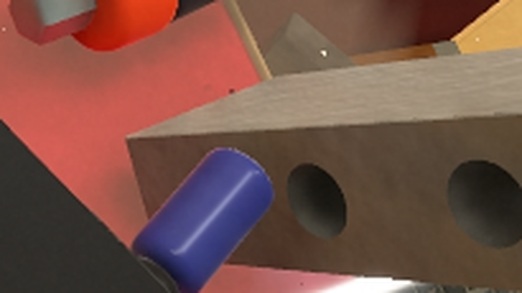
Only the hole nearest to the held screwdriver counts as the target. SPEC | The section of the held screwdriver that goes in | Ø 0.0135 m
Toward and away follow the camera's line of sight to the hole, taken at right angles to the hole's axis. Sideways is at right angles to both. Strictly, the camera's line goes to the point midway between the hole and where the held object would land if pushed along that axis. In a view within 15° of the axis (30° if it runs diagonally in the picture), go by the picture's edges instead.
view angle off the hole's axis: 48.4°
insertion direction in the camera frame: [0.73, -0.30, 0.62]
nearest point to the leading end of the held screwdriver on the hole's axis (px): [252, 235]
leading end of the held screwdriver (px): [244, 173]
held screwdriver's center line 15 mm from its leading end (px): [191, 236]
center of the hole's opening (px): [316, 201]
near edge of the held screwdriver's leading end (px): [264, 164]
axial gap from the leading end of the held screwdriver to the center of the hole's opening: 0.016 m
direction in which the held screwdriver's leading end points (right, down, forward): [0.57, -0.63, 0.52]
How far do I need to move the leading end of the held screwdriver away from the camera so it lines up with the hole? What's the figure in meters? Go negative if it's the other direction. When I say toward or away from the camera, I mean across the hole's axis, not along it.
0.006
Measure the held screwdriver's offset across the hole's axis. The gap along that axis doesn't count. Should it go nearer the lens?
No
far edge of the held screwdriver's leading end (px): [225, 182]
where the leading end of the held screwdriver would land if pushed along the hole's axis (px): [309, 142]
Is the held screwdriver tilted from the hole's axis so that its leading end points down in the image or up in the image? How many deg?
21.0° up
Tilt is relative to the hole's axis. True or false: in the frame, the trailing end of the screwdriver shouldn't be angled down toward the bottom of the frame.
True
